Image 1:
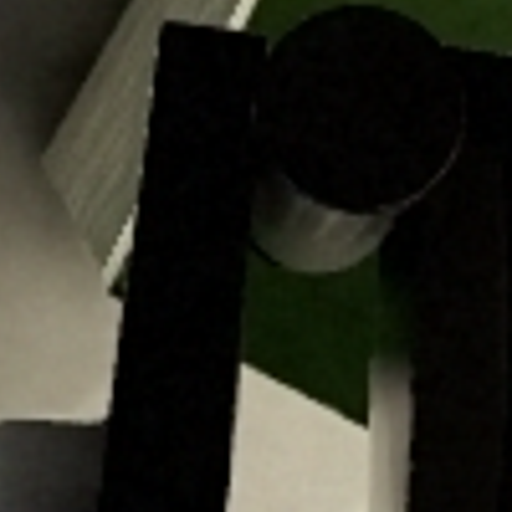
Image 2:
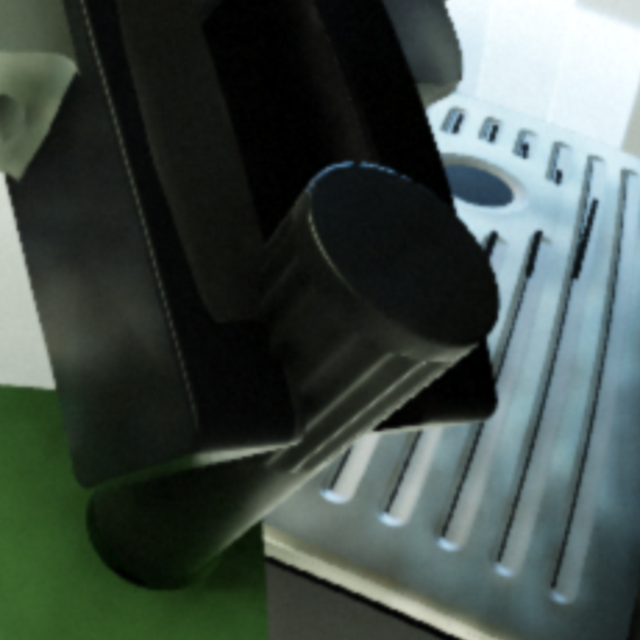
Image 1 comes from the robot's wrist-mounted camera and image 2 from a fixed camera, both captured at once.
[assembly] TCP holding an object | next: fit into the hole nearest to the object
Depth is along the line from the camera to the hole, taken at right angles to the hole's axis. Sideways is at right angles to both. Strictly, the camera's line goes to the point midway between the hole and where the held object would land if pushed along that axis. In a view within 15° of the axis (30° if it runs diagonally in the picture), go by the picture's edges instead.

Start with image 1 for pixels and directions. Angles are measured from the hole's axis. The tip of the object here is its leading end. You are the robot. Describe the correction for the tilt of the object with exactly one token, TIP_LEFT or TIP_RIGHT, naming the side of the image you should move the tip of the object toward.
TIP_LEFT
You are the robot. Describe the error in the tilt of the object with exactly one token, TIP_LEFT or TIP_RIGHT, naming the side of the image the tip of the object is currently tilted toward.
TIP_RIGHT
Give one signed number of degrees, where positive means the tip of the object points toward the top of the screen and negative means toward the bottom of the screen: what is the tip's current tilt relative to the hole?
-7
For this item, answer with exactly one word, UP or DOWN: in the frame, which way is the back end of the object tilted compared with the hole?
UP
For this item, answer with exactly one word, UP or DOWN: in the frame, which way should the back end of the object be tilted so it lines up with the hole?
DOWN
